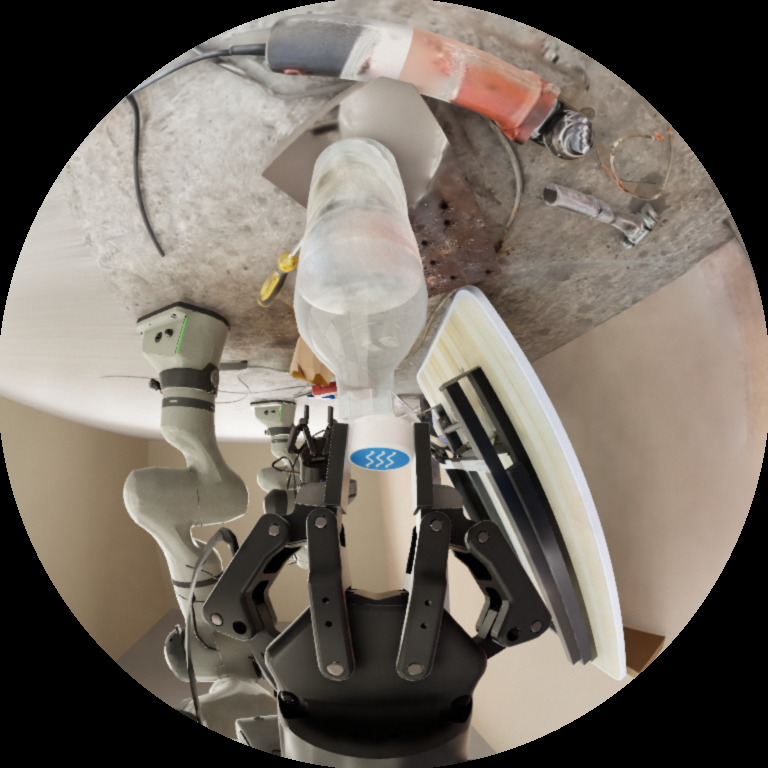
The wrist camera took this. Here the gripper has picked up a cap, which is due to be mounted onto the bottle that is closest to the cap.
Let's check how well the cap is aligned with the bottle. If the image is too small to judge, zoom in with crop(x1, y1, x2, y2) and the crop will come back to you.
crop(320, 360, 470, 510)
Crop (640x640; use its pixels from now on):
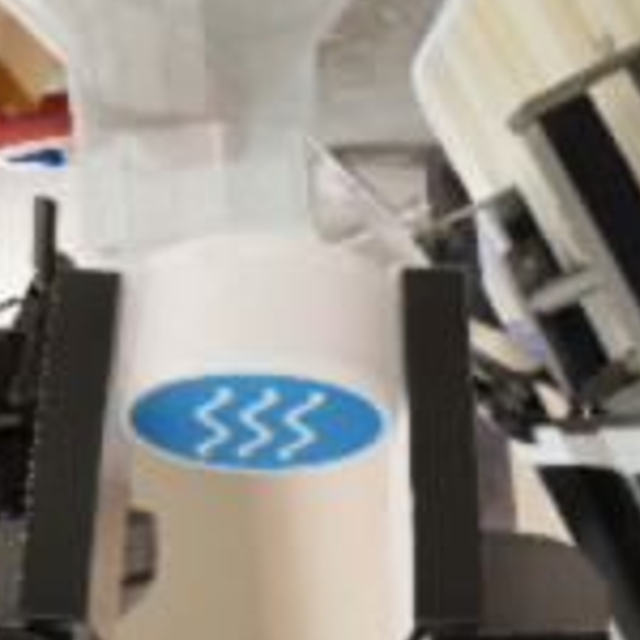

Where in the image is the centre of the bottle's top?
[203, 245]

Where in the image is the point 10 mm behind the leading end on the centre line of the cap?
[258, 391]

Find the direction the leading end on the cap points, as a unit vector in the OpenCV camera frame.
[0.02, -0.78, 0.62]

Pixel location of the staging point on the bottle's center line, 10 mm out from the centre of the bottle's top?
[211, 337]

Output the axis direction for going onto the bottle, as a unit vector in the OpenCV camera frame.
[-0.09, -0.96, 0.27]

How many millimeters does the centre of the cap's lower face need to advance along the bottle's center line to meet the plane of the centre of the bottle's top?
7 mm

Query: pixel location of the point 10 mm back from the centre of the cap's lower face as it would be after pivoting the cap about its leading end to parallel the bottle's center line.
[269, 398]

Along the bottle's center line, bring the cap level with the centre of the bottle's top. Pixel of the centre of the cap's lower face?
[255, 247]

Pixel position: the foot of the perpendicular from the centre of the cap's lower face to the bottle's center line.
[209, 309]

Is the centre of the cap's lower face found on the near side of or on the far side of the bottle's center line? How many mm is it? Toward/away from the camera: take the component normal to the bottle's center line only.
Can't tell exactly from this view: somewhere between 4 mm to the near side and 9 mm to the far side. A closer look or another angle would help.

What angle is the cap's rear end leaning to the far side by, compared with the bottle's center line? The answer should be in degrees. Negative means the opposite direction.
-23

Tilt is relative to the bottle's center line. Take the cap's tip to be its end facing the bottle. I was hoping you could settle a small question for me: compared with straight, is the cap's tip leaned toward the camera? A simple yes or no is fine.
No

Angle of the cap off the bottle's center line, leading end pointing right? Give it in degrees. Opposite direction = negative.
7

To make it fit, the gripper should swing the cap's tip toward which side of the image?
Left
